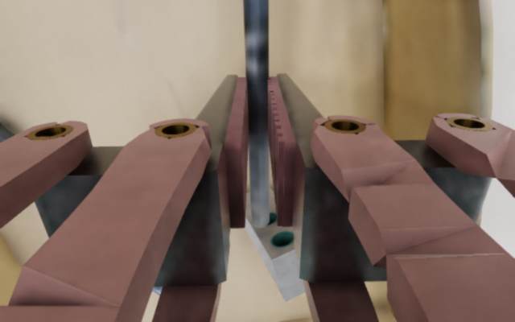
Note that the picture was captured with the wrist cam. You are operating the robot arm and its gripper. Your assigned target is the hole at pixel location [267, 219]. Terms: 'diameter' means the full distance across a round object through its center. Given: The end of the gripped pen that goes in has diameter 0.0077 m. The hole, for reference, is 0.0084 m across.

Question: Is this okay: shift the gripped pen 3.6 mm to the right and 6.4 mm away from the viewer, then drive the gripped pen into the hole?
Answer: Not yet. Tilt the gripped pen's rear end 14.1° to the left and 6.2° away from the viewer, pivoting on its leading end. Then make that move, and guide it straight in.
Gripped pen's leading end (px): (260, 223)
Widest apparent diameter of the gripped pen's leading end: 19 px
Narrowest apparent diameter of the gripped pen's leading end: 11 px
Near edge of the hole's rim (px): (269, 224)
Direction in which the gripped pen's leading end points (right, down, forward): [0.02, 0.90, 0.44]
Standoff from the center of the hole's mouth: 3.3 mm
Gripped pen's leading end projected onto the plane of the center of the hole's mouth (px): (262, 229)
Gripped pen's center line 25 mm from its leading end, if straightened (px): (242, 170)
